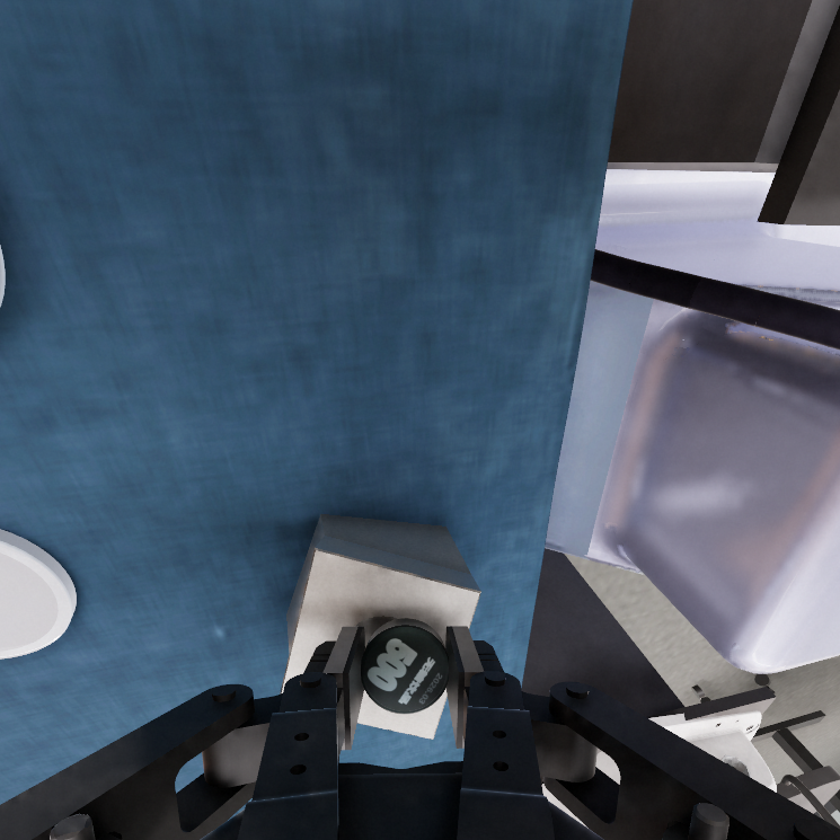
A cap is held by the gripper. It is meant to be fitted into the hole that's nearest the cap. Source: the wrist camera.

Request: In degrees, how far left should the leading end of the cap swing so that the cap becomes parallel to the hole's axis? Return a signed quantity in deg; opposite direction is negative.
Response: 2

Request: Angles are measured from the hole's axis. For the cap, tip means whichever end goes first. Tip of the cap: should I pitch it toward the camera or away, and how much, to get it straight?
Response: Toward, 11°

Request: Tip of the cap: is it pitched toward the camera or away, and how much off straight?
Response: Away, 11°

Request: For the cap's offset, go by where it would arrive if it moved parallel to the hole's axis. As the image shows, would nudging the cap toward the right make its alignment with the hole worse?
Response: Yes

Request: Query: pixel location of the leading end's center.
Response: [405, 658]

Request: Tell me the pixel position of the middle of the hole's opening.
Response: [382, 655]

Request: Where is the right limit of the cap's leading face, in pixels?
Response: [446, 659]

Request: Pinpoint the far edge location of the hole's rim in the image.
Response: [382, 693]

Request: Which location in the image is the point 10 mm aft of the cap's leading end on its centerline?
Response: [405, 666]

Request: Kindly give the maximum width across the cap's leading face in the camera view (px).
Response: 82

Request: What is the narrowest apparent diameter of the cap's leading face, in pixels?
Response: 81

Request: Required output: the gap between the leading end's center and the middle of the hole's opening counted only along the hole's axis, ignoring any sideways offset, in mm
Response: 3

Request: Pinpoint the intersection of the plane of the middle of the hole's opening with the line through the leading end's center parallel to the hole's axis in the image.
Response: [405, 655]
